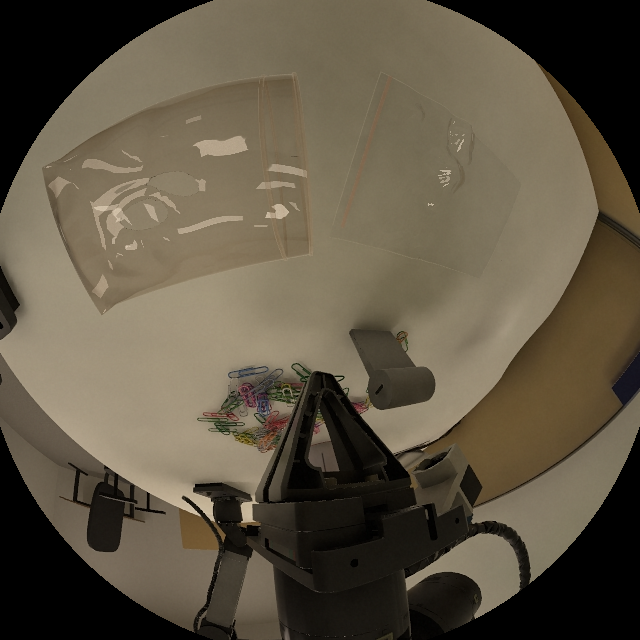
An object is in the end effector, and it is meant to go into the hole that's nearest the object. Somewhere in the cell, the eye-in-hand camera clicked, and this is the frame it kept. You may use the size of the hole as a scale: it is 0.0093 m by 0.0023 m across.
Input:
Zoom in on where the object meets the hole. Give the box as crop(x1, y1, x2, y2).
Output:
crop(310, 320, 410, 420)
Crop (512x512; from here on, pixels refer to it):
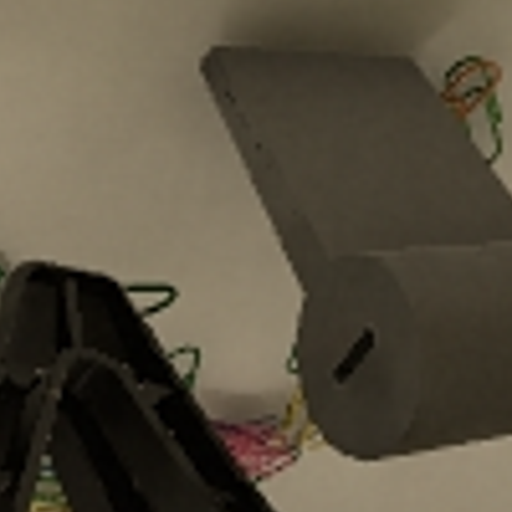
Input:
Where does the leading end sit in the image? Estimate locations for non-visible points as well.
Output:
[172, 300]
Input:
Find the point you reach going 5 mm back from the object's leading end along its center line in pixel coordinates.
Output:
[140, 301]
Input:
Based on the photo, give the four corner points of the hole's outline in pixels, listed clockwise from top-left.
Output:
[369, 324], [377, 340], [339, 389], [332, 373]
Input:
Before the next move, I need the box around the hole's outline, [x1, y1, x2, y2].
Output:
[332, 324, 377, 389]
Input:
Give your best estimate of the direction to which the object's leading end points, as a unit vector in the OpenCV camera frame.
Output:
[0.86, 0.11, 0.50]
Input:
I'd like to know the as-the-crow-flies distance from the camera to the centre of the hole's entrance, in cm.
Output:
13.7 cm
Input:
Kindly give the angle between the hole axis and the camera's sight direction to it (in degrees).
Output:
53 deg
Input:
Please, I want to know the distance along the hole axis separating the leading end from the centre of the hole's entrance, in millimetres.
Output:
9.8 mm
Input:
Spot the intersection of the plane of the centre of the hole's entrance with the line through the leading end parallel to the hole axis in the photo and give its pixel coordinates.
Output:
[238, 297]
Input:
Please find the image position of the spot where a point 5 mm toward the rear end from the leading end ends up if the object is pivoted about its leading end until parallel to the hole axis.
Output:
[137, 302]
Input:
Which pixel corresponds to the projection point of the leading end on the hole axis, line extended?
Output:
[282, 364]
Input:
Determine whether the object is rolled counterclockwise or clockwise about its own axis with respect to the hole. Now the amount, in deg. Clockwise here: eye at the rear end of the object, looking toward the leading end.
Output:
Can't tell exactly from this view: probably between 21 deg clockwise and 7 deg counterclockwise. I'd look again from closer, or from another side.
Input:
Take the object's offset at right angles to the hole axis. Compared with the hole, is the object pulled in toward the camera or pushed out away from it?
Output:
Pushed out
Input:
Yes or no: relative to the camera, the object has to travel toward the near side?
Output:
Yes
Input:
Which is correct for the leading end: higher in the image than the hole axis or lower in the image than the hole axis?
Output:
higher
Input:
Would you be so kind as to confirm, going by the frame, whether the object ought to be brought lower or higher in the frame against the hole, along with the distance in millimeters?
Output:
Lower, 8.4 mm
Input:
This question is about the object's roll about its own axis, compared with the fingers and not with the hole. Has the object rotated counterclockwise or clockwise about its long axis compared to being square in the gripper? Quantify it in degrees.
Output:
Unclear from this view: probably between 9 deg clockwise and 19 deg counterclockwise. I'd look again from closer, or from another side.
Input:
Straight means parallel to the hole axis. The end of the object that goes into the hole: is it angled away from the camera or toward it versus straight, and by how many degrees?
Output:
Away from the camera, 8°
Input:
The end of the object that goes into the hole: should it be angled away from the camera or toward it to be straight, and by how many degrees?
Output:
Toward the camera, 8°
